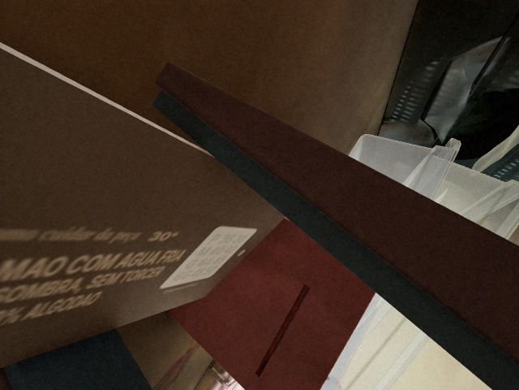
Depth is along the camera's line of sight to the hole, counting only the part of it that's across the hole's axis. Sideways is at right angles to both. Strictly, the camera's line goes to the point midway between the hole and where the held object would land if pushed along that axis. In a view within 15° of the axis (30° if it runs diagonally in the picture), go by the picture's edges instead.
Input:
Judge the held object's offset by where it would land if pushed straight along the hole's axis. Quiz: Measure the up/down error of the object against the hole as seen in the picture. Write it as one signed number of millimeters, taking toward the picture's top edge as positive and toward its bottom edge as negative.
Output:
+33 mm

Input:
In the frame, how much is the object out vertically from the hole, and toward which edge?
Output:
33 mm, toward the top edge

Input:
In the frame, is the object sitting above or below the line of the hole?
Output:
Above

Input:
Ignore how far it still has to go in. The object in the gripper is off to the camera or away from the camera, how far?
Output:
To the camera, 24 mm.

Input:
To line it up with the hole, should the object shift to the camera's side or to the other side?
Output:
the other side

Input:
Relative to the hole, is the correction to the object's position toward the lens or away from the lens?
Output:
Away from the lens

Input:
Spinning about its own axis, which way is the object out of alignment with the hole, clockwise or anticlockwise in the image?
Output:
It's out clockwise.

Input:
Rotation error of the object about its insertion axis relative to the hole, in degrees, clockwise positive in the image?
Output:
+17.4

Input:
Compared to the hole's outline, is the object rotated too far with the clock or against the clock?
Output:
with
